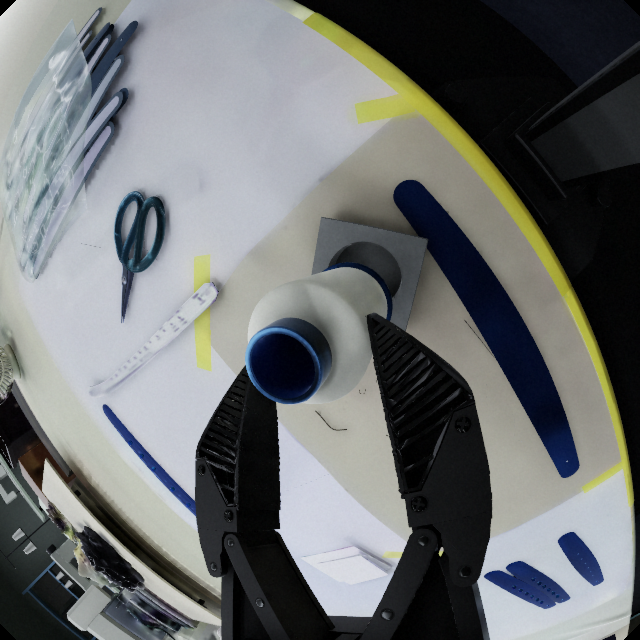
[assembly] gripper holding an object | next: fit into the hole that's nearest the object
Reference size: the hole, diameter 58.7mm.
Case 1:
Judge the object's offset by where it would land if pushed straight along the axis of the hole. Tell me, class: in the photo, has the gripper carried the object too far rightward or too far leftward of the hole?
It has carried it too far leftward.
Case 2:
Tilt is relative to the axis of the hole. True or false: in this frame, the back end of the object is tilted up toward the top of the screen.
True
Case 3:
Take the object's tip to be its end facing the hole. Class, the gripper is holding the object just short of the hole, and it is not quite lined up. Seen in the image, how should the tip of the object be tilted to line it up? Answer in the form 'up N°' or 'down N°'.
up 3°
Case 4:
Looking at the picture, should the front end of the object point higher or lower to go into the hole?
higher
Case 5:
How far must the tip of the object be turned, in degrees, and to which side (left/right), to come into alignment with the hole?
2 degrees, left
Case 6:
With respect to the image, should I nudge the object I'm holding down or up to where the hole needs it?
up
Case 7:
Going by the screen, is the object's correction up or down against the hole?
The correction is up on the screen.
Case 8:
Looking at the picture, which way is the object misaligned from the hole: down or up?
Down
